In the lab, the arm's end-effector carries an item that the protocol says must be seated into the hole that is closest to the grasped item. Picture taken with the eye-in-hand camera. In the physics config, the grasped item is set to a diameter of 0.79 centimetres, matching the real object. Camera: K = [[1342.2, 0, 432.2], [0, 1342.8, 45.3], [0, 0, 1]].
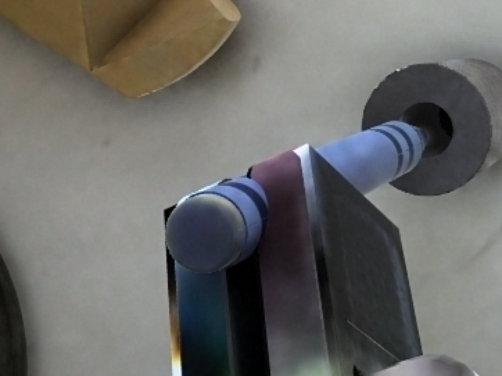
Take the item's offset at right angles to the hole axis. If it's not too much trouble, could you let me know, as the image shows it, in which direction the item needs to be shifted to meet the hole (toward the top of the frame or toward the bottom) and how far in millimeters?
Toward the top of the frame, 0.8 mm
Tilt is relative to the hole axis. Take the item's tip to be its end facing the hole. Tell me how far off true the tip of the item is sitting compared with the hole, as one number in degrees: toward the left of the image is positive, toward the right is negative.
-4°
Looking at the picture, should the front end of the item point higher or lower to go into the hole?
lower
